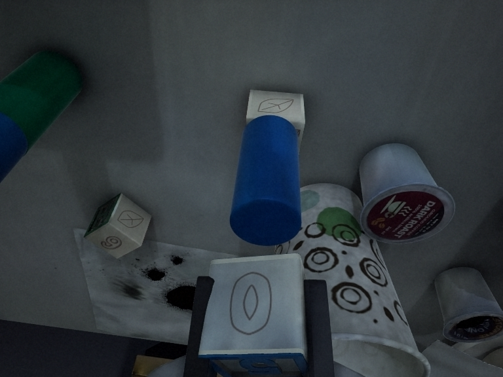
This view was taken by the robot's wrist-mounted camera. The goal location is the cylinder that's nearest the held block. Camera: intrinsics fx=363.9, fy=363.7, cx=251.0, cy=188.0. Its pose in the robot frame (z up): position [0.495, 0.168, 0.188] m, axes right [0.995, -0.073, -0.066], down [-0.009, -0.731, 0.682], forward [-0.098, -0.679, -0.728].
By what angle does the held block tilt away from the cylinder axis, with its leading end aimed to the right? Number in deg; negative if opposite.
-1

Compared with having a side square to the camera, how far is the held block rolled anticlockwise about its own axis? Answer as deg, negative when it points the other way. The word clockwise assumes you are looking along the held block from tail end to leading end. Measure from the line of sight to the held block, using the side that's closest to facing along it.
13

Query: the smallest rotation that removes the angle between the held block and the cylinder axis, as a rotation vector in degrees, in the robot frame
[-9, 0, 0]

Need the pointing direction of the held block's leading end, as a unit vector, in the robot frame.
[-0.01, 0.15, -0.99]

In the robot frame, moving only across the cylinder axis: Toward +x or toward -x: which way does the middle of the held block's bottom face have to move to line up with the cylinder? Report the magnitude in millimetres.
0 mm

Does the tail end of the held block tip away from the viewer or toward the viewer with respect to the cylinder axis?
away

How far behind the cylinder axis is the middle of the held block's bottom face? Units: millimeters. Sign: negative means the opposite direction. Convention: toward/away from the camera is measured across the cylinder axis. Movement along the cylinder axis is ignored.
-3

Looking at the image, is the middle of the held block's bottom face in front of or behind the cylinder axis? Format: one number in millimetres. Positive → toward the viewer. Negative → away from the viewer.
3

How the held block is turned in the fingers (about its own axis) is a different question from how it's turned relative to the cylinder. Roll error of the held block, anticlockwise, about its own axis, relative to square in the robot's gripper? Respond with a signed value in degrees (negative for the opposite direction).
12
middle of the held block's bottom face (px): (263, 276)
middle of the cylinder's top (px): (265, 224)
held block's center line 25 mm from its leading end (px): (261, 353)
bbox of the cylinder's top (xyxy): [229, 199, 301, 246]
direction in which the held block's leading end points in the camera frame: [0.05, -0.78, 0.62]
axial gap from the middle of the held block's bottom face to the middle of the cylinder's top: 26 mm
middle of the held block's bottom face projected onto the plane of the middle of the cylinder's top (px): (266, 219)
